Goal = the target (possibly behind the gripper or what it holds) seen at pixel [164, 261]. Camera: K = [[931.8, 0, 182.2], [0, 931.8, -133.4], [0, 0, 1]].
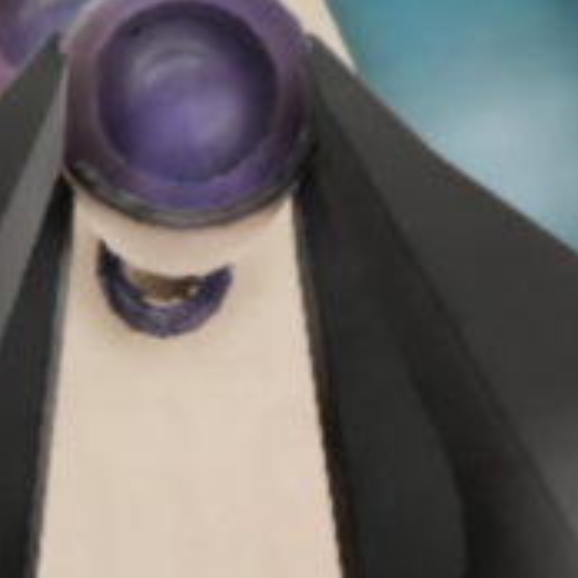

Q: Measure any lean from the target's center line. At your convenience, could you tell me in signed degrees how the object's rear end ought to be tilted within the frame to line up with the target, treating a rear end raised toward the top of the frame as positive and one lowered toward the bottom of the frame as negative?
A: -6°
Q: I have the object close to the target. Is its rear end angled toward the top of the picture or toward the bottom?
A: Top
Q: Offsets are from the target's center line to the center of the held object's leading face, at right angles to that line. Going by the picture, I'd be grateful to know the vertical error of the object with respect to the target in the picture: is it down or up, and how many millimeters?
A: Up, 13.4 mm
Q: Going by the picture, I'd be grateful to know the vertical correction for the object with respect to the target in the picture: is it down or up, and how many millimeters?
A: Down, 13.4 mm
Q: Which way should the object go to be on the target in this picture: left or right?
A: left
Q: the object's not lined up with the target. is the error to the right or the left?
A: to the right
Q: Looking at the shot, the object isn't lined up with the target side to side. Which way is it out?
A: Right
